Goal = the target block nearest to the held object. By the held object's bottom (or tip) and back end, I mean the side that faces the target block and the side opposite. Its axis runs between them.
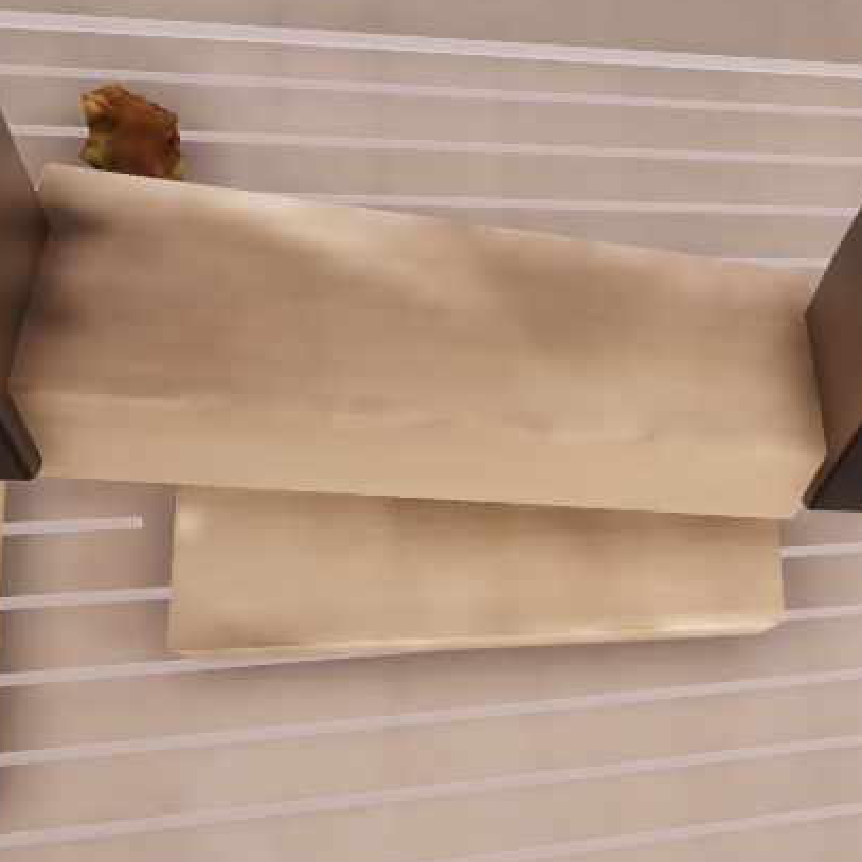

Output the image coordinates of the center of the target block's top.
[496, 541]
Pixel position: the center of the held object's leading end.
[455, 400]
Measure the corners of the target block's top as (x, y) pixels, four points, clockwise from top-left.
[180, 445], [772, 446], [785, 628], [165, 654]
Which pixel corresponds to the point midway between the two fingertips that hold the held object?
[455, 455]
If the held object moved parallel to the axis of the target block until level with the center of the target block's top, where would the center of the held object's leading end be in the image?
[463, 463]
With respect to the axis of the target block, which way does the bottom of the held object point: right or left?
left
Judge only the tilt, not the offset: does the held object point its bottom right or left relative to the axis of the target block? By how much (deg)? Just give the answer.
left, 5°
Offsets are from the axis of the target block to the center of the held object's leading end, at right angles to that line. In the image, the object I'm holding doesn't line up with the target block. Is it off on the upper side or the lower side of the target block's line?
upper
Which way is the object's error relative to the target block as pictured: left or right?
Left
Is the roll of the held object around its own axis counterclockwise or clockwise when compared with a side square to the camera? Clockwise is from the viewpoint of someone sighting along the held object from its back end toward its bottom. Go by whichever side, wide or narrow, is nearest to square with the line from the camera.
counterclockwise
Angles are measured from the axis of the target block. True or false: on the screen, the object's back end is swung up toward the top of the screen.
True
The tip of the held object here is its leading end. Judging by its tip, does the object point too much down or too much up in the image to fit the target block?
down
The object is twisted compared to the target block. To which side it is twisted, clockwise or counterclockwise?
Clockwise
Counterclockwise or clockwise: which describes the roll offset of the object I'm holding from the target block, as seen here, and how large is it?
Clockwise, 2°.
